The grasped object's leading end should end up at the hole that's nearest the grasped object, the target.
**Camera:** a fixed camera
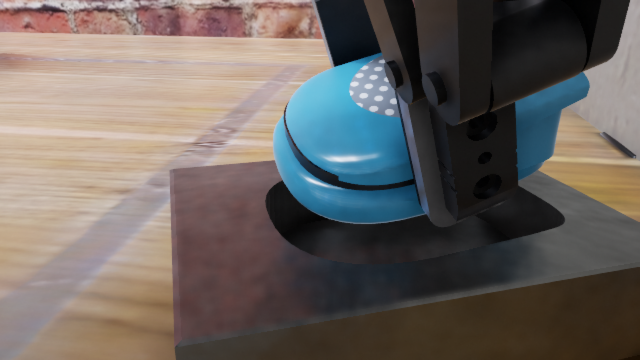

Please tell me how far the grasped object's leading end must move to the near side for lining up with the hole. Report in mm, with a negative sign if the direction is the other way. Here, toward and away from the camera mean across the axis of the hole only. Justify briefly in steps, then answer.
Lower end at x=402, y=152, hole at x=404, y=201
Gap along the axis ≈ 9.9 mm
Pushed straight in, it lands at x=400, y=184
Its miss has a component of 17.2 px to the far side
Scale that way ≈ 1.33 px/mm
Offset = 17.2 / 1.33 = 12.9 mm
Answer: 12.9
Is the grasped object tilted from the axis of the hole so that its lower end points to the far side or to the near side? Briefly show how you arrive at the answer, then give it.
Lower end at x=402, y=152
10 mm back along its center line: x=405, y=123
If it were straight, that would be at x=405, y=119
The difference has a component of 2.4 px to the near side
At about 0.9 px/mm, that's 2.4 / 0.9 = 2.7 mm
Its top leans asin(2.7 / 10) = 16° that way, so its lower end points to the far side
Answer: far side
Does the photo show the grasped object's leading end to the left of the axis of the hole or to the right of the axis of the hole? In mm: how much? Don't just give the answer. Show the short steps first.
Lower end at x=402, y=152, hole at x=404, y=201
Gap along the axis ≈ 9.9 mm
Pushed straight in, it lands at x=400, y=184
Its miss has a component of 5.6 px left
Scale that way ≈ 3.51 px/mm
Offset = 5.6 / 3.51 = 1.6 mm
Answer: left, 1.6 mm
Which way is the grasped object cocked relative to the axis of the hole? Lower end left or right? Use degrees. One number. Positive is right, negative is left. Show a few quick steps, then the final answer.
Lower end at x=402, y=152
10 mm back along its center line: x=405, y=123
If it were straight, that would be at x=405, y=119
The difference has a component of 0.3 px right
At about 3.57 px/mm, that's 0.3 / 3.57 = 0.1 mm
Its top leans asin(0.1 / 10) = 1° that way, so its lower end points left
Answer: -1
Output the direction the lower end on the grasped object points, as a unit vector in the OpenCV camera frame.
[0.03, 0.80, 0.60]
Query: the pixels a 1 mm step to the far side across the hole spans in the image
1.4
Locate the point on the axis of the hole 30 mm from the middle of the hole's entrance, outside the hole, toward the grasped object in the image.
x=412, y=94
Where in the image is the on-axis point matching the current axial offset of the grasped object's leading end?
x=407, y=168
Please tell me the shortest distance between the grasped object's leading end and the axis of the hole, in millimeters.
13.1 mm
